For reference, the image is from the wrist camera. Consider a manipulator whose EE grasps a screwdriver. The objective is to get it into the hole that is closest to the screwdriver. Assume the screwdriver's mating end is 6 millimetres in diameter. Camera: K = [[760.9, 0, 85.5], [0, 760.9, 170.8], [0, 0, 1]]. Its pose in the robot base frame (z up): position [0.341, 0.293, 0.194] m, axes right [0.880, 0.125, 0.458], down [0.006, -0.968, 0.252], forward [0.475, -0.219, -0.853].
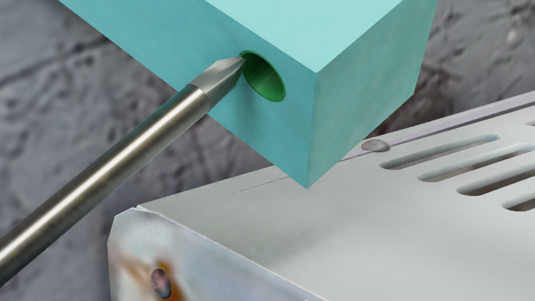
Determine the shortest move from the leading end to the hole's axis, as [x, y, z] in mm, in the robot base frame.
[2.3, -2.8, 2.2]

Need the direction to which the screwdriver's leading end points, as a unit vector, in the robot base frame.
[0.80, 0.59, -0.11]

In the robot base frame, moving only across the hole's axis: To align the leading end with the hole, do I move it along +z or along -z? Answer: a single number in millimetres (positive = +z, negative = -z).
2.2

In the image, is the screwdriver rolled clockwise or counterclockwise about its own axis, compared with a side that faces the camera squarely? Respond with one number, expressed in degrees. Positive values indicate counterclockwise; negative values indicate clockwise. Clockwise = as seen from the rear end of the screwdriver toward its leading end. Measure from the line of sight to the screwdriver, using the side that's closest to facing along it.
31.1

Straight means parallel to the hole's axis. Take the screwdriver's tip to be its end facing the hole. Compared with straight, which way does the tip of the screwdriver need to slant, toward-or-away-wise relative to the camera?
Toward the camera

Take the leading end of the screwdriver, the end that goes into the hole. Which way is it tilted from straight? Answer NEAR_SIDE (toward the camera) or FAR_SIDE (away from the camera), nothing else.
FAR_SIDE
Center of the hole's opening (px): [261, 76]
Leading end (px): [243, 60]
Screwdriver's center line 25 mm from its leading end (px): [143, 143]
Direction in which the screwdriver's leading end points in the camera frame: [0.73, -0.59, 0.35]
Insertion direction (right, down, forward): [0.76, -0.61, 0.23]
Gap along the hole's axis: 0.6 mm
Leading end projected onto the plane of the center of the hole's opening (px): [245, 58]
